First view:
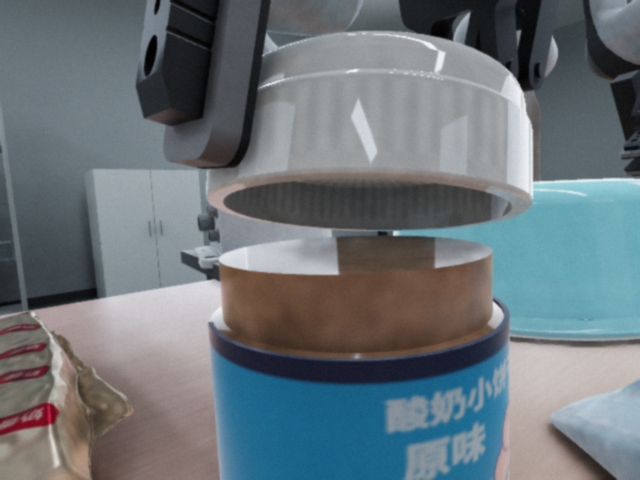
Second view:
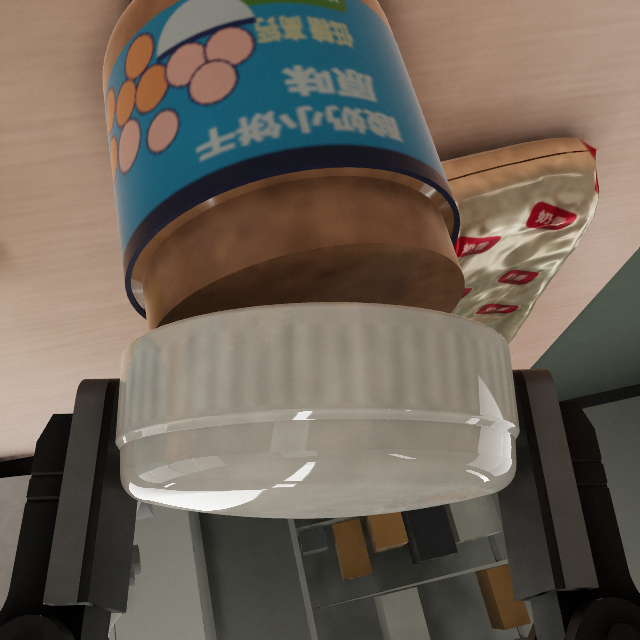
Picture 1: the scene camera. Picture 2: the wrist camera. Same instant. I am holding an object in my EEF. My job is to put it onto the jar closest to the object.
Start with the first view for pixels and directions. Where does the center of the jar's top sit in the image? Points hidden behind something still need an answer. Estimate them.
(351, 248)
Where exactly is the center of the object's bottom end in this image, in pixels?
(361, 213)
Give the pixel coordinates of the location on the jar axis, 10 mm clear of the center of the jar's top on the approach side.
(350, 206)
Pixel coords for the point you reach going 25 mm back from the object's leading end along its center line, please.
(364, 110)
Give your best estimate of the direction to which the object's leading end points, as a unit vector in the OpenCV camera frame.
[-0.04, 0.99, -0.09]
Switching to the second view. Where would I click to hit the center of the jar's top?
(311, 328)
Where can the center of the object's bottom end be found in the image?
(316, 364)
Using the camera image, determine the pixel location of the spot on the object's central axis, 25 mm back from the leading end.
(319, 502)
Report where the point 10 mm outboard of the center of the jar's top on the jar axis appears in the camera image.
(322, 375)
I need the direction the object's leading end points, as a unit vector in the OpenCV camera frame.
[-0.03, -0.95, 0.31]
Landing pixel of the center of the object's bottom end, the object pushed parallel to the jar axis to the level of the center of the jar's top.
(306, 324)
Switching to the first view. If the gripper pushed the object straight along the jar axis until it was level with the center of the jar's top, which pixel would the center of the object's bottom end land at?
(362, 249)
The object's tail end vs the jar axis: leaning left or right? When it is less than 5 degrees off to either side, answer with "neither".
neither
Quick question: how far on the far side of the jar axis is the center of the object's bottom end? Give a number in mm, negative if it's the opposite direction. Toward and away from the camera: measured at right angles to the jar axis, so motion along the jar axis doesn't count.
-1.3
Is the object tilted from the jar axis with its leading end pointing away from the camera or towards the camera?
Towards
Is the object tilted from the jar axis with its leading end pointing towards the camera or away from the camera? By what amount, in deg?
Towards, 12 degrees
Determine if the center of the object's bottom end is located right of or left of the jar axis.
Right
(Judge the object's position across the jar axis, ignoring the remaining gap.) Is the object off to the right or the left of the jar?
It's off to the right.
